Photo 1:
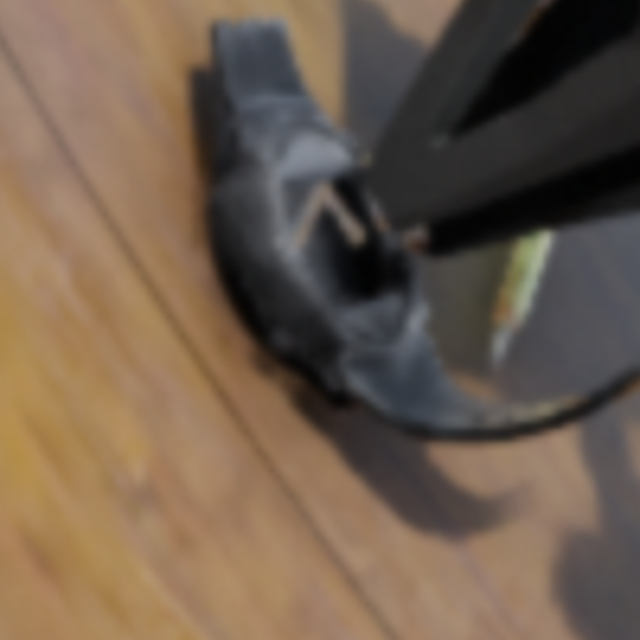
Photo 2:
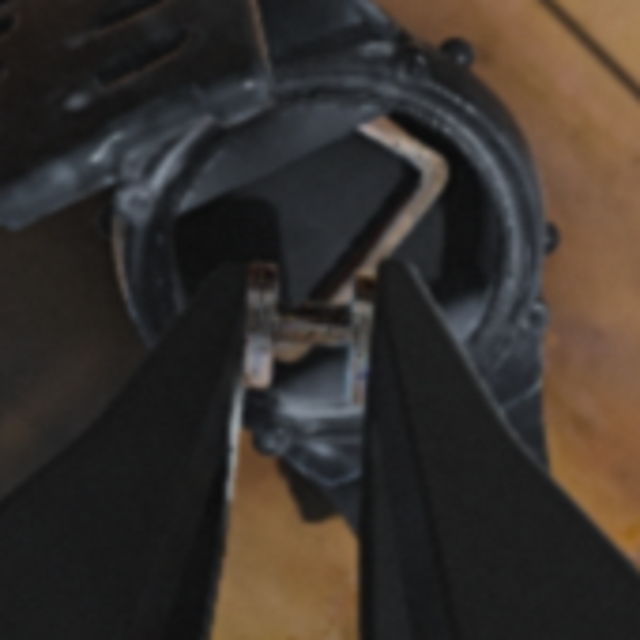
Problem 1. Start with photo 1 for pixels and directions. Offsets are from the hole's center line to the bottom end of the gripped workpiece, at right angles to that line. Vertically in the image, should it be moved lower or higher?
Lower

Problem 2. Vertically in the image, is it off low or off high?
High

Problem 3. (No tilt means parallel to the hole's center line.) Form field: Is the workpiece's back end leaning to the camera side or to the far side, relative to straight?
The back end leans 8° to the far side.

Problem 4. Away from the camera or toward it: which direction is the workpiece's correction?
Toward the camera.

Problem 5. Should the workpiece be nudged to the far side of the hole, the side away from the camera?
No
